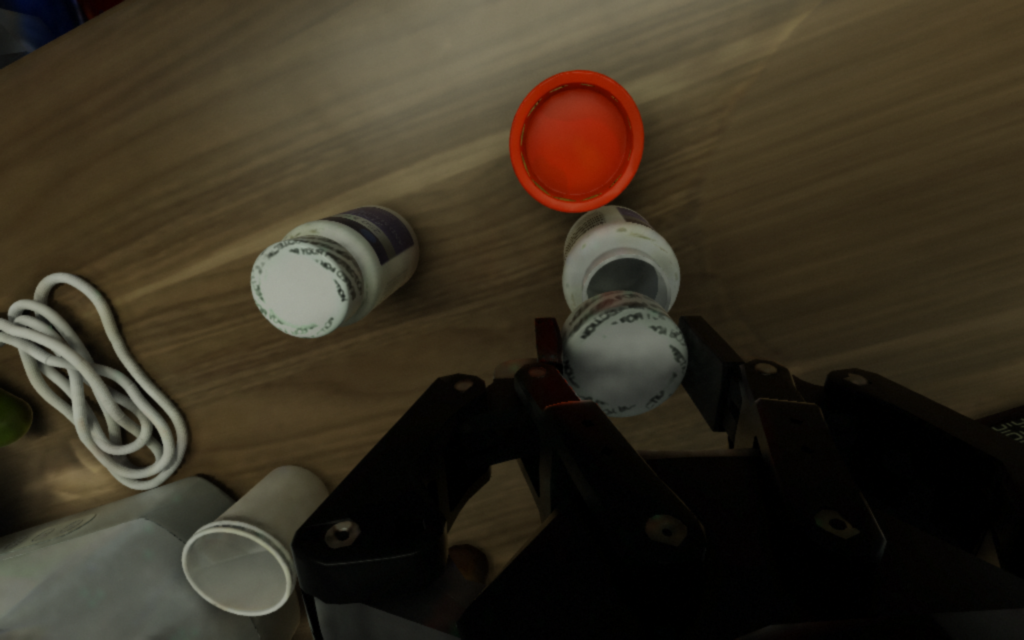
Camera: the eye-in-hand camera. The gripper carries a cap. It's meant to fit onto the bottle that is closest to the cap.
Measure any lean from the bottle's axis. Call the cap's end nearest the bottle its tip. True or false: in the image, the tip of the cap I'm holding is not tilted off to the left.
False
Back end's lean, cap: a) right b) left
a
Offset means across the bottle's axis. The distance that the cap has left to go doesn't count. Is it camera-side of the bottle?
No.
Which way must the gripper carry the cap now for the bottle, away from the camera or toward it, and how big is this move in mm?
Toward the camera, 10.0 mm.
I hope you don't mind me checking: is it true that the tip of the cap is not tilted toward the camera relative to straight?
No
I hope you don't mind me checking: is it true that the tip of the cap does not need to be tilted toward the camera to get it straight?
Yes
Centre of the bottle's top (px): (626, 297)
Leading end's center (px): (615, 341)
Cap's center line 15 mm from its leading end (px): (624, 363)
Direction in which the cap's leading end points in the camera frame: [0.00, -0.41, 0.91]
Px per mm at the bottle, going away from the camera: 2.7
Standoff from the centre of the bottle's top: 13.0 mm
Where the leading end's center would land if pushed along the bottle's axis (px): (612, 328)
